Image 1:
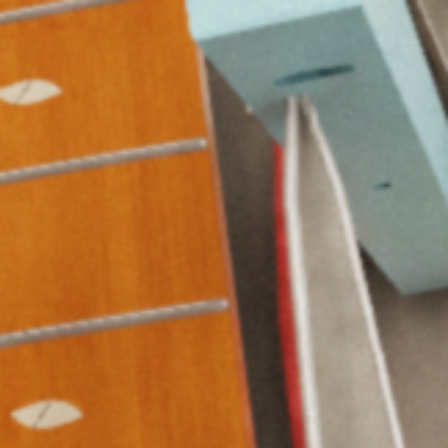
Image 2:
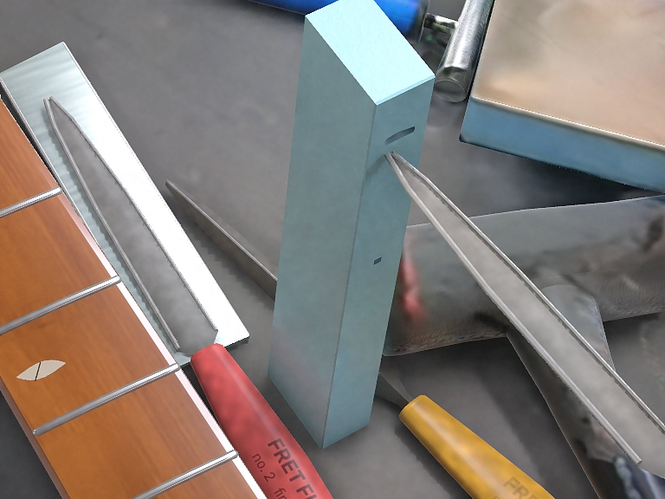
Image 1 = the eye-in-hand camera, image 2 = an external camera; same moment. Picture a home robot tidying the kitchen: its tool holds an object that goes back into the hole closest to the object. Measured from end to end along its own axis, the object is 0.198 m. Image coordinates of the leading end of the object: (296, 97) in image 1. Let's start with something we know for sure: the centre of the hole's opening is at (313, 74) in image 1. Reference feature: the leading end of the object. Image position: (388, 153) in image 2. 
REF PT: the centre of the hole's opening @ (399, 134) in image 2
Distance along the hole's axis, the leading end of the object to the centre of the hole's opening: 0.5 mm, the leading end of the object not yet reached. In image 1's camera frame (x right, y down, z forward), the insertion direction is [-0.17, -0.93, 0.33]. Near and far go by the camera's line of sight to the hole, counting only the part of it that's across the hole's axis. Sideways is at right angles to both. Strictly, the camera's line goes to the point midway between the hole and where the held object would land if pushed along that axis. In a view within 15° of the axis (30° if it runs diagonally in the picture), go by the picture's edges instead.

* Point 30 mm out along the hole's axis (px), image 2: (475, 230)
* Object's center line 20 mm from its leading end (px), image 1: (326, 279)
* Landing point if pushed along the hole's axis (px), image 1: (296, 93)

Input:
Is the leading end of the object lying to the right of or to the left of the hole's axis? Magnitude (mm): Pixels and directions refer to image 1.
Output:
Left, 2.1 mm

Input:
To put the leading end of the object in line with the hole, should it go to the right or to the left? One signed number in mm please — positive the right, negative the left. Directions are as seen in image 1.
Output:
+2.1
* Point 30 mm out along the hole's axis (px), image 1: (364, 369)

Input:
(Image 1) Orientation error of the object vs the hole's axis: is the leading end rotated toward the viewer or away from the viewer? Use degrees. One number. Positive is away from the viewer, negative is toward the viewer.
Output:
+6.2

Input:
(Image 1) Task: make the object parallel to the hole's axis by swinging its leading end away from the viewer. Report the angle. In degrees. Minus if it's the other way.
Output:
-6.2
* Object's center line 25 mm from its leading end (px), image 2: (453, 225)
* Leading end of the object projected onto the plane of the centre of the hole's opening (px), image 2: (387, 152)

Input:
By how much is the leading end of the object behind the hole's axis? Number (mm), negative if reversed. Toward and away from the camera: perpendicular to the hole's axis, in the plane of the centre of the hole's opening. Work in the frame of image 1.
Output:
+5.1
